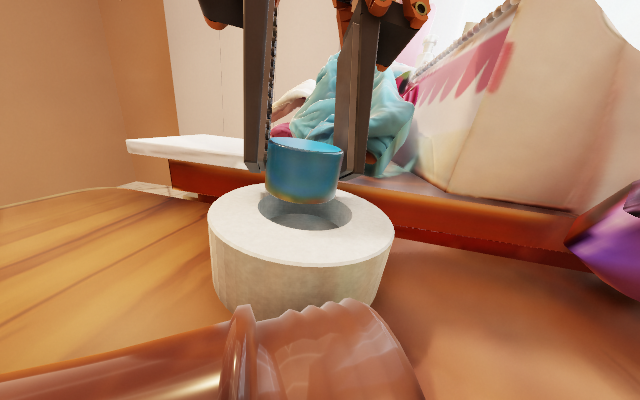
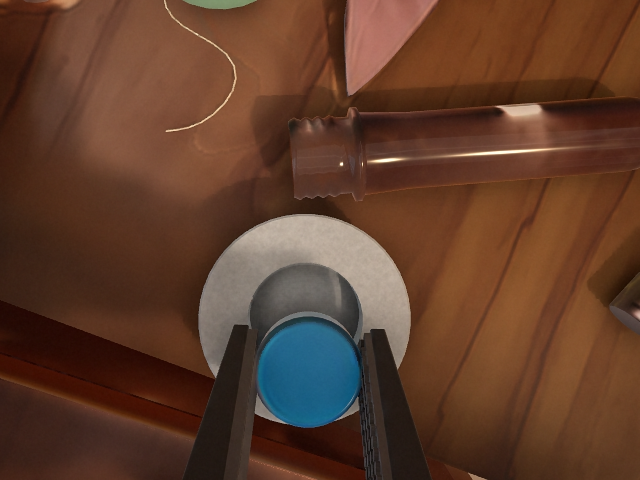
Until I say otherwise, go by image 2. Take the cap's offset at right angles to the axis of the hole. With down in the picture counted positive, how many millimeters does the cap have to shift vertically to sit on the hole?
-12.8 mm
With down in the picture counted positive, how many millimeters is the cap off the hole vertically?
12.8 mm
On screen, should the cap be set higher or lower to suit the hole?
higher
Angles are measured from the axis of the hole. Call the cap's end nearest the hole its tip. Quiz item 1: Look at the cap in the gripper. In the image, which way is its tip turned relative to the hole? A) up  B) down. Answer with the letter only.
B
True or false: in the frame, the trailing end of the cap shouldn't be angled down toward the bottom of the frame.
False
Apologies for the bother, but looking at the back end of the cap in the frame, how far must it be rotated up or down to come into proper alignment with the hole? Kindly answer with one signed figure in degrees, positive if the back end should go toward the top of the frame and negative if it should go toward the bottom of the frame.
-3.6°
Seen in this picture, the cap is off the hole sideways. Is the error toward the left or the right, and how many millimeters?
Toward the right, 0.7 mm
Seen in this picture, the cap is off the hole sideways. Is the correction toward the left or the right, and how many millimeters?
Toward the left, 0.7 mm
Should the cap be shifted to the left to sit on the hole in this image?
Yes
